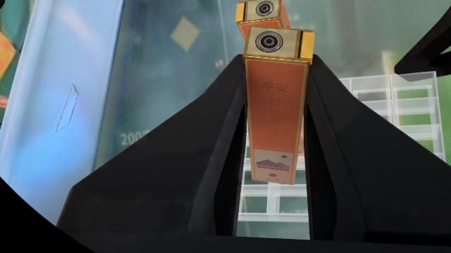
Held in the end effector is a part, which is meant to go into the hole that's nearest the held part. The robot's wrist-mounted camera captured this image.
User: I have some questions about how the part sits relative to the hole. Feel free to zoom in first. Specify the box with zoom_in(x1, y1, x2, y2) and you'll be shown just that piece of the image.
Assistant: zoom_in(170, 80, 340, 250)
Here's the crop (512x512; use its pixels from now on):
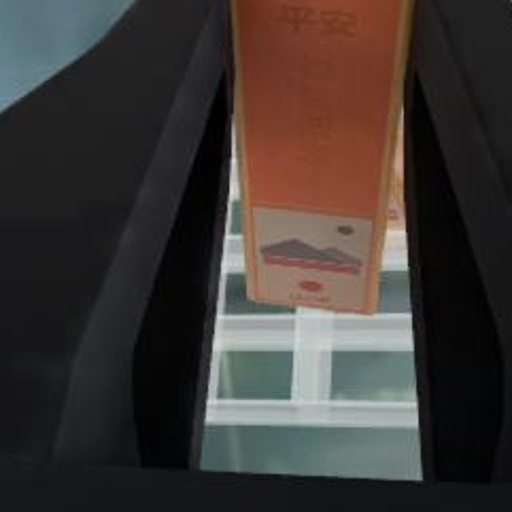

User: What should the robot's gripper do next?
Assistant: Swing the part's top 13.5 degrees left and 4.2 degrees toward the bottom of the picture, pivoting on its leading end. Turn it 3.5 degrees counterclockwise, as seen from its top. Shift the part 4.1 mm toward the bottom of the picture. Then slide it straight in.
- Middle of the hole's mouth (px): (357,358)
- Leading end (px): (315,272)
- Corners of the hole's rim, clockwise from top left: (300,318), (417,318), (416,401), (296,399)
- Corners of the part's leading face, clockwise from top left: (257,229), (382,244), (374,318), (246,302)
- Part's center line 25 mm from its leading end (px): (317,188)
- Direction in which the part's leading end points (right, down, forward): [0.08, 0.50, 0.86]
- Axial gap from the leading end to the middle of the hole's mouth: 28.7 mm
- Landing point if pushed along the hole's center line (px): (355,333)
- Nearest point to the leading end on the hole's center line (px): (316,301)
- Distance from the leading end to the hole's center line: 4.1 mm
